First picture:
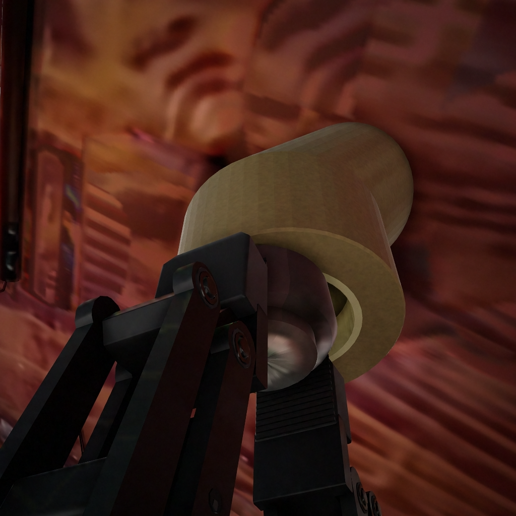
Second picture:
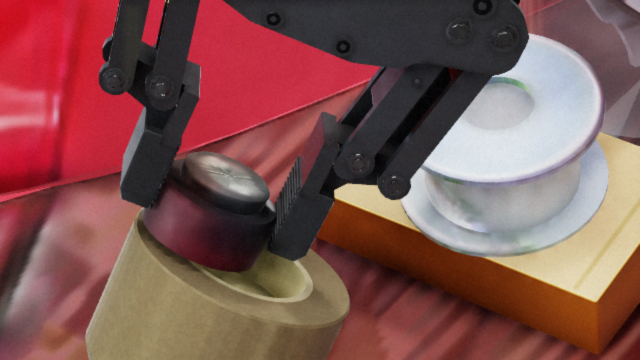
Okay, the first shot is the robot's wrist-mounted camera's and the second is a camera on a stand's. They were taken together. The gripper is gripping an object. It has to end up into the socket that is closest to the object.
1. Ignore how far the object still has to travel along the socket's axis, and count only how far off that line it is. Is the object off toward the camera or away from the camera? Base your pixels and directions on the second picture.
toward the camera

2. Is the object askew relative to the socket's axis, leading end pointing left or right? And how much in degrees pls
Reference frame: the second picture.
1 degree left

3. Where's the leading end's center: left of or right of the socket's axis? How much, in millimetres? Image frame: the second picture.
11.6 mm left

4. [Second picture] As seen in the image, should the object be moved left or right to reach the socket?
Right
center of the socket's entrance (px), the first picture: (285, 324)
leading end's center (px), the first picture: (261, 296)
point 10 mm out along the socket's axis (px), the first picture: (287, 358)
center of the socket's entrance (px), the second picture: (243, 260)
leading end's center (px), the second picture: (199, 237)
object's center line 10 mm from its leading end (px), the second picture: (216, 200)
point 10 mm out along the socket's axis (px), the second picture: (260, 224)
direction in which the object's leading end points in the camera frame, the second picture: [-0.41, 0.84, 0.36]
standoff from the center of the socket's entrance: 1.9 mm
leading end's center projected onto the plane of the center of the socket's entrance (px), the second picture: (196, 244)
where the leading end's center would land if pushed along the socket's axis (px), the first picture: (261, 290)
